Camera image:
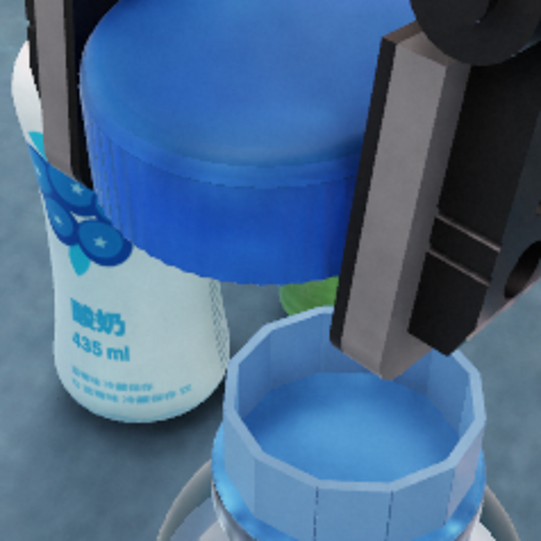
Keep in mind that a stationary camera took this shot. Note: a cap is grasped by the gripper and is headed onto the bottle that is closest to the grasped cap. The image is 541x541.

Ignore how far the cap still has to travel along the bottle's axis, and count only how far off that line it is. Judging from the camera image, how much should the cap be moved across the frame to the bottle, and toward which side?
12 mm toward the right
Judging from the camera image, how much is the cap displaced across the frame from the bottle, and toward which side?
12 mm toward the left
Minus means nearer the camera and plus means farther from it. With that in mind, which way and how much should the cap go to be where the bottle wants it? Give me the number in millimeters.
-4 mm
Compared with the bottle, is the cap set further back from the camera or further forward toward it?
Further back
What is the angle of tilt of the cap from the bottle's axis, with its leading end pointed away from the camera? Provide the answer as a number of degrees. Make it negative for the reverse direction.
6
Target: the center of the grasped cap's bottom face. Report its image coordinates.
(269, 161)
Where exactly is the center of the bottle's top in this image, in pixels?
(353, 390)
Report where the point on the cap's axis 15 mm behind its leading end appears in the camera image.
(268, 47)
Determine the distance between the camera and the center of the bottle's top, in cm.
14.5 cm
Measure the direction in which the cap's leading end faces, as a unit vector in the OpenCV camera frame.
[0.02, 0.67, 0.74]
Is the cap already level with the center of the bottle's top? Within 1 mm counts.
No
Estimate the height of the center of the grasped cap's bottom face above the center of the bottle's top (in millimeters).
33 mm
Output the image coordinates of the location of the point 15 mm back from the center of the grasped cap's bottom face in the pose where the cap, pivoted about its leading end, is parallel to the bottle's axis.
(271, 40)
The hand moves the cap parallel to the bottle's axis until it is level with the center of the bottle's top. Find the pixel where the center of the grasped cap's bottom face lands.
(266, 367)
